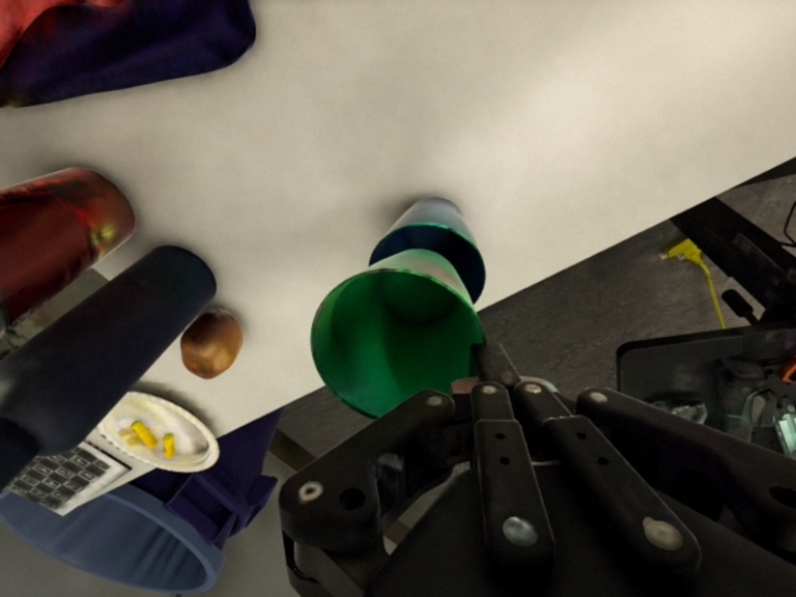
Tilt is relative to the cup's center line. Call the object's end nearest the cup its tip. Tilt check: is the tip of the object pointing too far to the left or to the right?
right
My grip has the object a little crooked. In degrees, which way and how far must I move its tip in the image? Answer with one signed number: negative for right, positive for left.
3°
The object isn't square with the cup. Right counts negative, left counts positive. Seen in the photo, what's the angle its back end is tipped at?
3°
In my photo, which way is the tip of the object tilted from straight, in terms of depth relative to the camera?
Away from the camera
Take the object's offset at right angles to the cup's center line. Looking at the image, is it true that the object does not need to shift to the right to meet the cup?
No
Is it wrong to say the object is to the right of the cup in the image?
Yes
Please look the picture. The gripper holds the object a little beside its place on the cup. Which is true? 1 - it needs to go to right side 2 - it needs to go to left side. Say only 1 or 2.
1
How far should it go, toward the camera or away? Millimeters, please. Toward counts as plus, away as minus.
-4.4 mm
